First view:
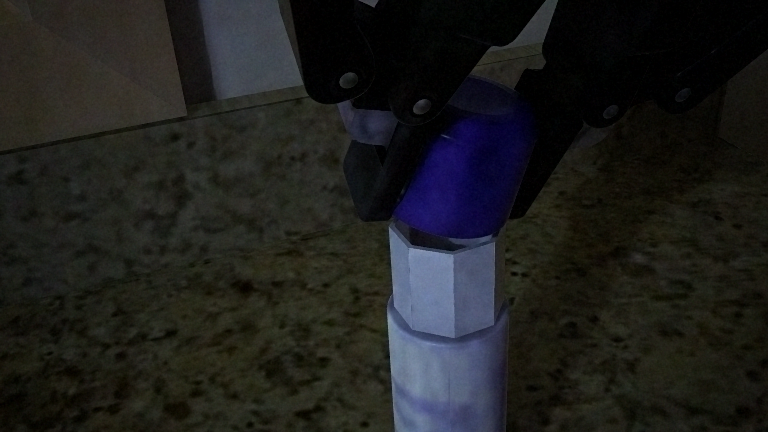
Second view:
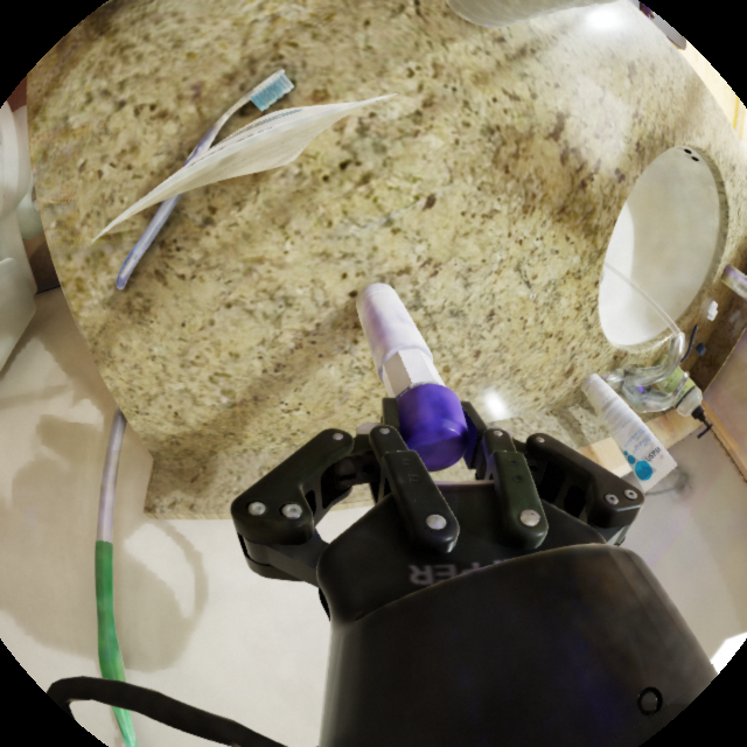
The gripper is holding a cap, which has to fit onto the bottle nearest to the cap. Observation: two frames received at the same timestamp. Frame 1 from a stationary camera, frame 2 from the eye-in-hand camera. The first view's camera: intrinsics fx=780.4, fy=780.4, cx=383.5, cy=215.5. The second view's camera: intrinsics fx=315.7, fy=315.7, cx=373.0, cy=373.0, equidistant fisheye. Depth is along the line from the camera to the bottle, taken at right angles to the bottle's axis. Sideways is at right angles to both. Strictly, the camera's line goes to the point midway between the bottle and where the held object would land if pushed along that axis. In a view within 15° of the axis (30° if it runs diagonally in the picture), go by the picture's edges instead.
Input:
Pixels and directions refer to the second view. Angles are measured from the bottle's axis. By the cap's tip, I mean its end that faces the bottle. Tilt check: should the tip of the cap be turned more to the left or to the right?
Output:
left
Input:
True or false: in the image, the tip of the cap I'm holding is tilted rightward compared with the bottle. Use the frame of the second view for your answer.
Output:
True
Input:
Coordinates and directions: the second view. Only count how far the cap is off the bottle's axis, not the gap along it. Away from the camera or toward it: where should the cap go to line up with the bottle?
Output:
Toward it
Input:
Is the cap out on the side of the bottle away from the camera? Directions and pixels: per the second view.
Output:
Yes
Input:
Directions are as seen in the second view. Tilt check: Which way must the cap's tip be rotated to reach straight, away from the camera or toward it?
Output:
The tip must be rotated 11° toward the camera.
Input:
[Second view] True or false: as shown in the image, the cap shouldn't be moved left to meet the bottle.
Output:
False
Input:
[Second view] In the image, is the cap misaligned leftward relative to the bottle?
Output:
No
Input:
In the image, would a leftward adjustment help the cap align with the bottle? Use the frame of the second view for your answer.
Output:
Yes
